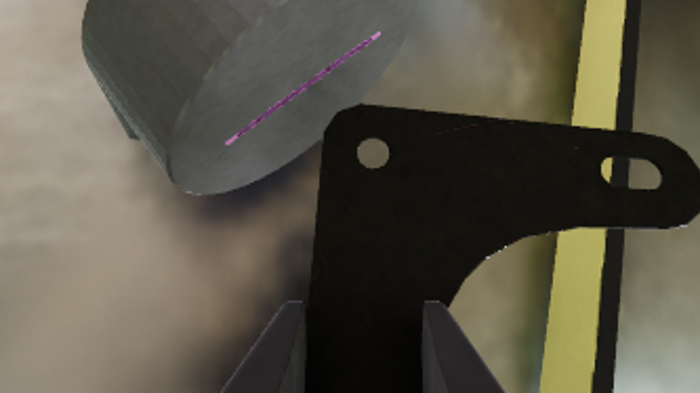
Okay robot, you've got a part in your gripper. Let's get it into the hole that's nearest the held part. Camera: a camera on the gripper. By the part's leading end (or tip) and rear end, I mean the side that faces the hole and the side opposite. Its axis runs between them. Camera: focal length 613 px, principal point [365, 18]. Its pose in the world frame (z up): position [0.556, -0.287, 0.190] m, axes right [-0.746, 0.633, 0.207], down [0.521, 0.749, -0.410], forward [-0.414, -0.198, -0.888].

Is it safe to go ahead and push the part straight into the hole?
Yes. It's lined up and straight, so slide it straight in.

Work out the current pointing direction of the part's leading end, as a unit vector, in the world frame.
[-0.02, -0.97, -0.23]

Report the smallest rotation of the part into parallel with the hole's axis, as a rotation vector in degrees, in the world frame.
[0, 0, 1]

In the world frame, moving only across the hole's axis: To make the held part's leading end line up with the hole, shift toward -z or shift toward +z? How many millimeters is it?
1 mm -z

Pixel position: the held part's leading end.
[337, 112]

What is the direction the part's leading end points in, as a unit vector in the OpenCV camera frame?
[-0.65, -0.64, 0.40]

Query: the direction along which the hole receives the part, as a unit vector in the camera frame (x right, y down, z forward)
[-0.66, -0.63, 0.40]

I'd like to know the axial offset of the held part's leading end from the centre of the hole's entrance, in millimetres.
9

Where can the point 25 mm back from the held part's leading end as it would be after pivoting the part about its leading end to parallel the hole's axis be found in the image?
[422, 203]

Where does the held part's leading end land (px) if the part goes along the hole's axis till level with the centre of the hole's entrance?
[308, 82]

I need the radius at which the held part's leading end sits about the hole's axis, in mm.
1
